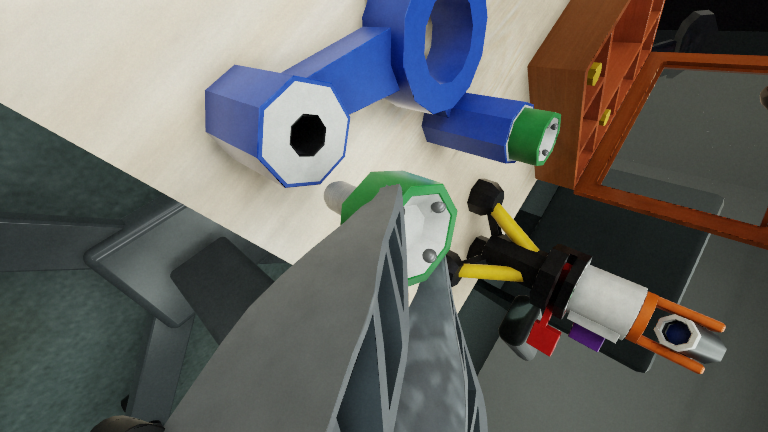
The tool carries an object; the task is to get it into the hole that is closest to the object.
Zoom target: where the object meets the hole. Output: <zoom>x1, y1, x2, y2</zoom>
<zoom>210, 20, 450, 260</zoom>
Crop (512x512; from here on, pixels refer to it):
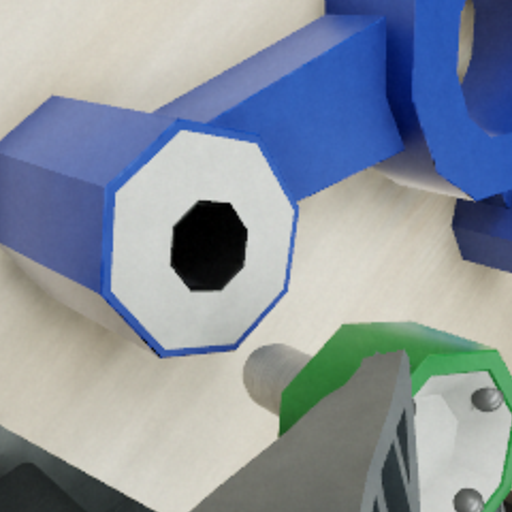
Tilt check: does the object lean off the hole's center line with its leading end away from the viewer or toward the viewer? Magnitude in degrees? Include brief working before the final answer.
If it were straight, the object would be seen about 45° from end-on
It's seen about 35° from end-on
Its tail end leans 45 - 35 = 10° toward the viewer, so its leading end points away from the viewer
Answer: 10° away
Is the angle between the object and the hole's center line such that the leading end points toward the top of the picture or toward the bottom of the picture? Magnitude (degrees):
0°
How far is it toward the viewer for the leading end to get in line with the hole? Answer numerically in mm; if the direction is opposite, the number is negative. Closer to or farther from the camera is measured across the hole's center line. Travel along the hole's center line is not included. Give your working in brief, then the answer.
Leading end at (266, 371), hole at (210, 247)
Gap along the axis ≈ 5.8 mm
Pushed straight in, it lands at (245, 361)
Its miss has a component of 76.3 px away from the viewer
Scale that way ≈ 4.68 px/mm
Offset = 76.3 / 4.68 = 16.3 mm
Answer: 16.3
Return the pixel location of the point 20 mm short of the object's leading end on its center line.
(332, 406)
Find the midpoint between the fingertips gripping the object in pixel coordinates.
(398, 433)
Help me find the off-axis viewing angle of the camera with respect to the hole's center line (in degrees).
37
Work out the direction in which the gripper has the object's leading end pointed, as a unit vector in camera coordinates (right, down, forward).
[-0.62, -0.32, 0.71]
